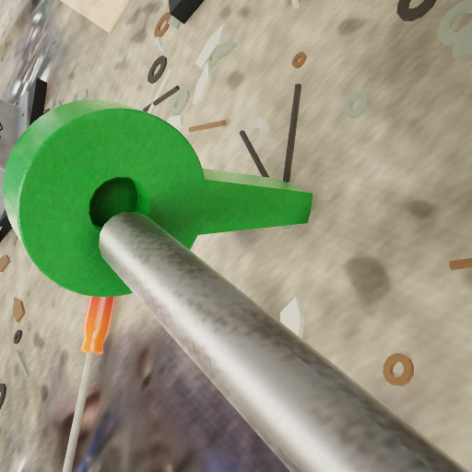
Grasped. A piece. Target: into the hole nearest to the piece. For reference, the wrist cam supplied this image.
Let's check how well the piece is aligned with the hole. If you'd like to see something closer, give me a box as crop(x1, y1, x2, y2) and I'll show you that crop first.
crop(30, 100, 250, 320)
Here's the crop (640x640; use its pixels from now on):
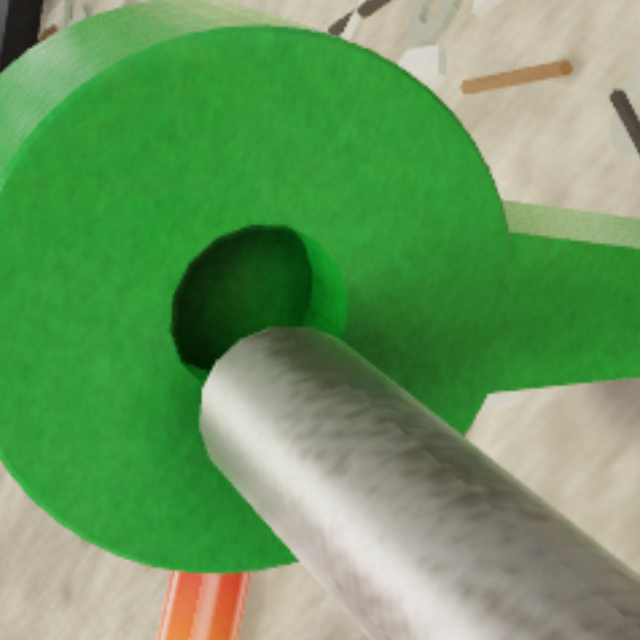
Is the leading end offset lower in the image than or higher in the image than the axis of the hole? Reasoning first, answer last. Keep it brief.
Leading end at (277, 402), hole at (261, 314)
Gap along the axis ≈ 5.8 mm
Pushed straight in, it lands at (262, 388)
Its miss has a component of 73.7 px toward the bottom of the picture
Scale that way ≈ 7.44 px/mm
Offset = 73.7 / 7.44 = 9.9 mm
Answer: lower
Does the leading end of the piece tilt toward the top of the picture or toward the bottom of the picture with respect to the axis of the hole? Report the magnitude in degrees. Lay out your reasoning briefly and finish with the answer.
Leading end at (277, 402)
50 mm back along its center line: (449, 563)
If it were straight, that would be at (445, 555)
The difference has a component of 8.9 px toward the bottom of the picture
At about 8.91 px/mm, that's 8.9 / 8.91 = 1.0 mm
Its tail end leans asin(1.0 / 50) = 1° that way, so its leading end points toward the top of the picture
Answer: up, 1°
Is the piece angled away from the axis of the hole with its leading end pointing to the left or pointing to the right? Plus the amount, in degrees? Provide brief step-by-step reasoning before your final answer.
Leading end at (277, 402)
50 mm back along its center line: (449, 563)
If it were straight, that would be at (445, 555)
The difference has a component of 3.2 px to the right
At about 9.32 px/mm, that's 3.2 / 9.32 = 0.3 mm
Its tail end leans asin(0.3 / 50) = 0° that way
Answer: 0°
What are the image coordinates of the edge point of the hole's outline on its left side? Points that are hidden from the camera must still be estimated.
(169, 328)
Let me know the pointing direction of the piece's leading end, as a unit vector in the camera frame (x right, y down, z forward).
[-0.50, -0.32, 0.80]
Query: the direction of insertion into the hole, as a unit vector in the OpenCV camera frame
[-0.50, -0.31, 0.81]
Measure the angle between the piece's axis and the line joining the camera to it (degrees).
28°
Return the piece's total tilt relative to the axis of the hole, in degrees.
1°
